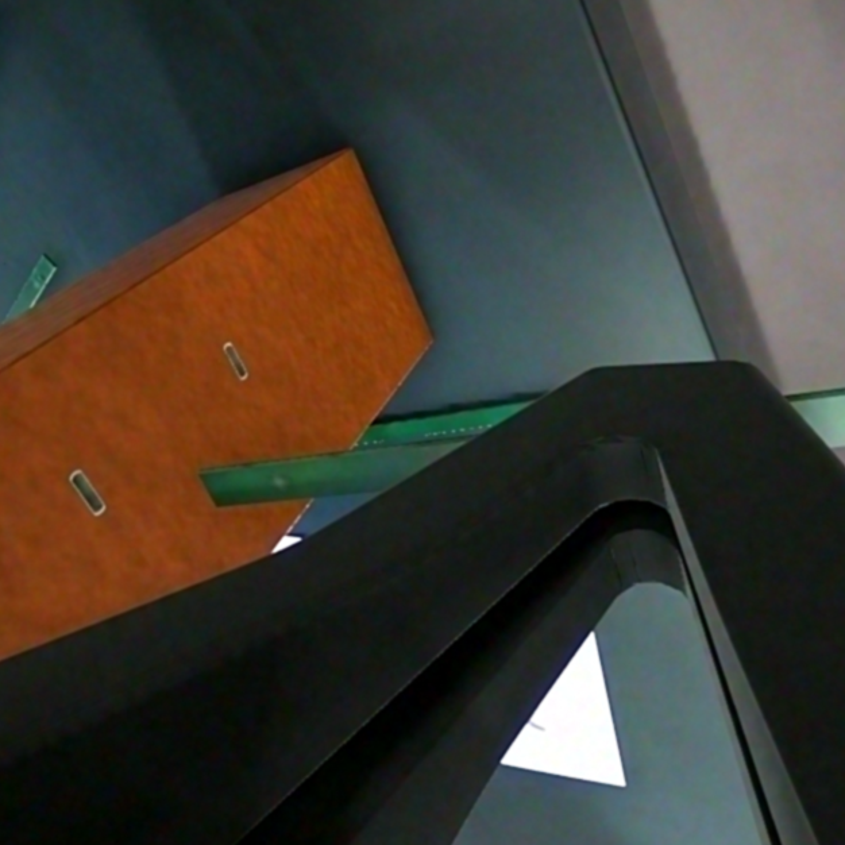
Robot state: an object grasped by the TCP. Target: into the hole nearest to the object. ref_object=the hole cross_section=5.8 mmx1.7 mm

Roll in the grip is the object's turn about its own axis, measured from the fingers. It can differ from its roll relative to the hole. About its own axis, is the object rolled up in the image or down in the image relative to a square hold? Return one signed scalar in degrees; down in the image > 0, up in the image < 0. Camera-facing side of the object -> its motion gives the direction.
-1
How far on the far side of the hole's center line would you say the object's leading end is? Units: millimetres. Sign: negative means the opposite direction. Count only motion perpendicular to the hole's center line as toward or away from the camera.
0
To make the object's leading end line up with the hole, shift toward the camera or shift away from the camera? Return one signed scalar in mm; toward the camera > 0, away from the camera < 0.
0
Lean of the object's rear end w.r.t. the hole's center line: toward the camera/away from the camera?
away
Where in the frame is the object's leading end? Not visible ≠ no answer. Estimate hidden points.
[209, 488]
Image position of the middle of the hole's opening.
[87, 492]
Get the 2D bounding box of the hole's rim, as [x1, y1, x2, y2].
[70, 470, 104, 514]
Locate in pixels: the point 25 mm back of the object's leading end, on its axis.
[416, 465]
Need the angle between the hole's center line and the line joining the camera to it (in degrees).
34°
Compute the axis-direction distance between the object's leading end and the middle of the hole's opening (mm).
23 mm
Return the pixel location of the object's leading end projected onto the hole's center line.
[209, 482]
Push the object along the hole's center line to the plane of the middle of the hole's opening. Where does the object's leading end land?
[87, 498]
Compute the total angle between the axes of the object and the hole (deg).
10°
